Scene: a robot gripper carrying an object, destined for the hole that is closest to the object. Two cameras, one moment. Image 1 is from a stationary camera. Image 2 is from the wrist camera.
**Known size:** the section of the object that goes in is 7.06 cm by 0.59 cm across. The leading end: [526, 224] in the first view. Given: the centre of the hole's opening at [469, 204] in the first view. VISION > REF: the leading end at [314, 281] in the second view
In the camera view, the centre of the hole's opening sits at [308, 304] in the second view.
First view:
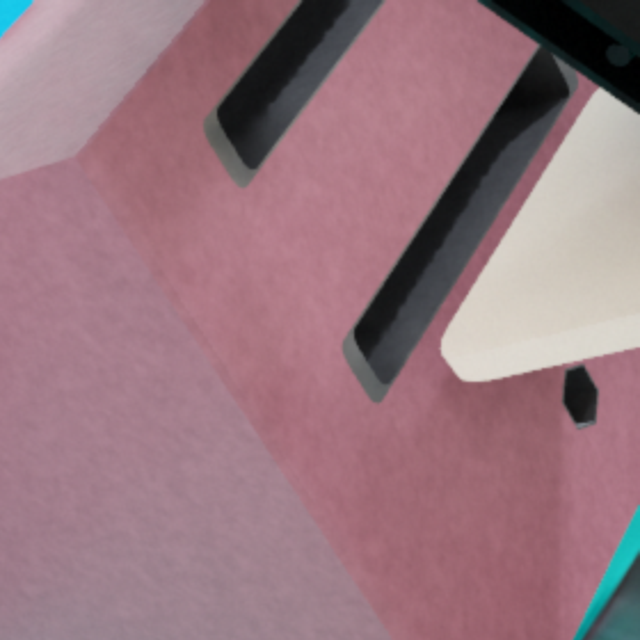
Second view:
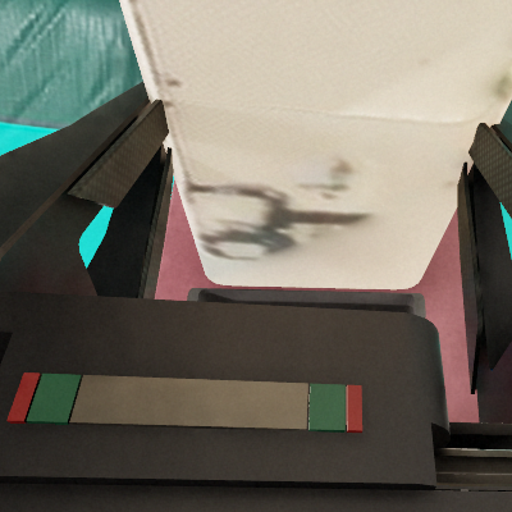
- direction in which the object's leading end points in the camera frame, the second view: [-0.12, 0.45, 0.89]

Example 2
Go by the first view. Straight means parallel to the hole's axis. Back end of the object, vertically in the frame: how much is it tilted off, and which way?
3°, up

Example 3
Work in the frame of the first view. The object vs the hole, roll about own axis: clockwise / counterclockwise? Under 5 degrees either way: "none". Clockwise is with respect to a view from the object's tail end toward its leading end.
none
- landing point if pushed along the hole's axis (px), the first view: [478, 235]
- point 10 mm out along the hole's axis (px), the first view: [527, 190]

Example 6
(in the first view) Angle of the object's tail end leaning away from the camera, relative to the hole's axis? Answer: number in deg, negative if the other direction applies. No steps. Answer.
-3
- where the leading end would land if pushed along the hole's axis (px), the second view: [314, 293]
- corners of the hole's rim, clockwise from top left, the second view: [199, 289], [414, 294], [416, 319], [195, 315]
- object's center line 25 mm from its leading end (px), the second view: [318, 244]
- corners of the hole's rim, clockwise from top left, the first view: [543, 39], [572, 91], [385, 390], [350, 334]
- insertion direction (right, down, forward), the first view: [-0.69, 0.13, 0.71]
